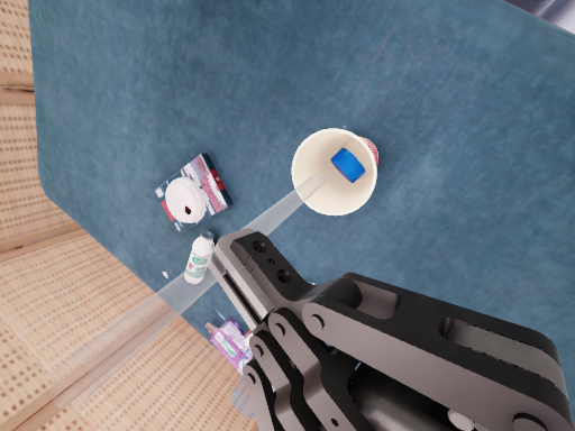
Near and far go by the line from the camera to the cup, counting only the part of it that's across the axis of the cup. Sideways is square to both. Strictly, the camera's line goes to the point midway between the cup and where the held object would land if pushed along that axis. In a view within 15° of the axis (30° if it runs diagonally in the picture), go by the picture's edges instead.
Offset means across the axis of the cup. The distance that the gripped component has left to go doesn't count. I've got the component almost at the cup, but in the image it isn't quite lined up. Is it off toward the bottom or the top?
top

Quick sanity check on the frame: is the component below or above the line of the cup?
Above

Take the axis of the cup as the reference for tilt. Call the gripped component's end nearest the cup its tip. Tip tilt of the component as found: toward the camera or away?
As found, the tip is tilted 4.1° toward the camera.

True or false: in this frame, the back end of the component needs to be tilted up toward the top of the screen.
True

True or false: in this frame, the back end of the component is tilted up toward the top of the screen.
False
